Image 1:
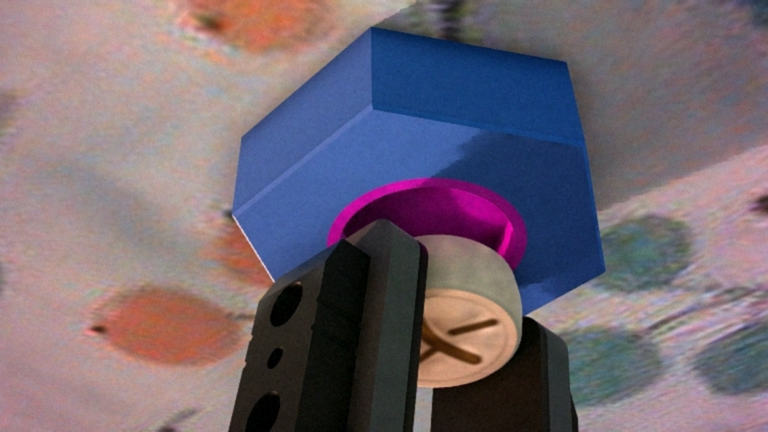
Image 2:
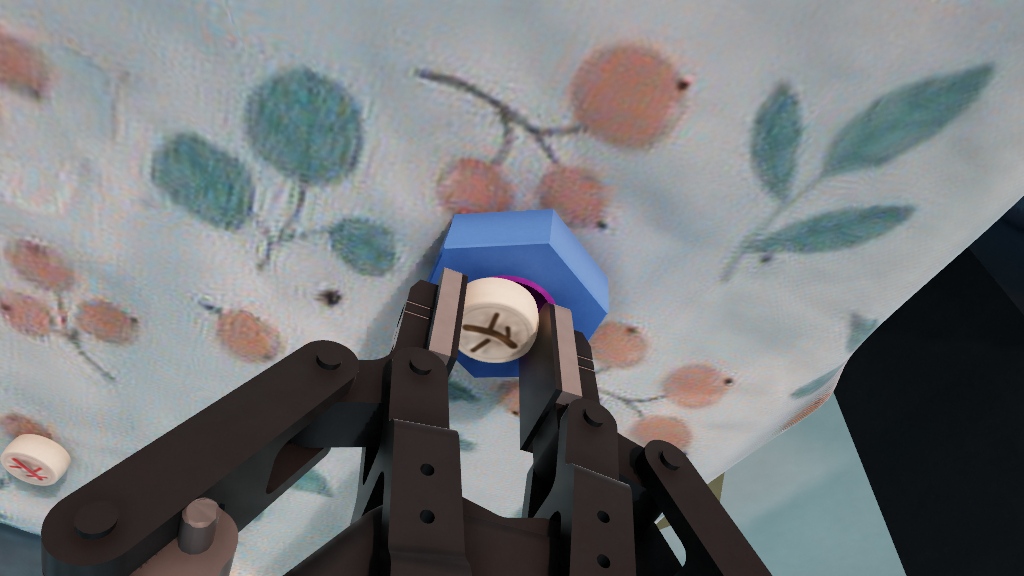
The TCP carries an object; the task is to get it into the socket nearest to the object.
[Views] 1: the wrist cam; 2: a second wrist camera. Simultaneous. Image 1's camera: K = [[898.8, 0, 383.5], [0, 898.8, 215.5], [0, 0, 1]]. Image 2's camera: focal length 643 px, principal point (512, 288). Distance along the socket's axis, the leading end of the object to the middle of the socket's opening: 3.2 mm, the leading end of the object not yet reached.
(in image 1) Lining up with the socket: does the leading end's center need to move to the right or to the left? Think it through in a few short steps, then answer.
Leading end at (435, 288), socket at (426, 247)
Gap along the axis ≈ 3.2 mm
Pushed straight in, it lands at (433, 271)
Its miss has a component of 5.6 px to the right
Scale that way ≈ 6.57 px/mm
Offset = 5.6 / 6.57 = 0.9 mm
Final answer: left
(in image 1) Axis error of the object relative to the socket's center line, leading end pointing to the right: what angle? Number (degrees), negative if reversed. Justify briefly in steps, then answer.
Leading end at (435, 288)
10 mm back along its center line: (437, 340)
If it were straight, that would be at (438, 343)
The difference has a component of 1.0 px to the left
At about 6.9 px/mm, that's 1.0 / 6.9 = 0.1 mm
Its rear end leans asin(0.1 / 10) = 1° that way, so its leading end points to the right
Final answer: 1
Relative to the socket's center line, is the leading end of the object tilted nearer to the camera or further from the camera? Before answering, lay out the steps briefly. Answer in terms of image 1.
If it were straight, the object would be seen about 53° from end-on
It's seen about 49° from end-on
Its rear end leans 53 - 49 = 4° nearer to the camera, so its leading end points further from the camera
Final answer: further
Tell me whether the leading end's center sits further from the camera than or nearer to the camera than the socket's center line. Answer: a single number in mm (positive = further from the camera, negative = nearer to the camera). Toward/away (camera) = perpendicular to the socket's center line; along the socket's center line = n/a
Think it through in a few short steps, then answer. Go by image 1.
Image 1: leading end at (435, 288), socket at (426, 247)
Image 2: leading end at (494, 309), socket at (508, 316)
Let g be the gap along the axis, d the offset away from image 1's camera, and s the offset to the right in image 1
s ≈ 0.8 mm
In image 1 it looks 6.3 mm out along the axis: 0.77 g + 0.63 d = 6.3
In image 2 it looks -1.5 mm out along the axis: 0.65 g - 0.63 d + 0.42 s = -1.5
Solving: g = 3.1 mm, d = 6.2 mm
Final answer: 6.2
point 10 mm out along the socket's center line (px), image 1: (430, 301)
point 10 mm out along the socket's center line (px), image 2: (504, 339)
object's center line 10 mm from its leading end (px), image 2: (492, 333)
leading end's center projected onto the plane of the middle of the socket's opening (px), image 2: (496, 302)
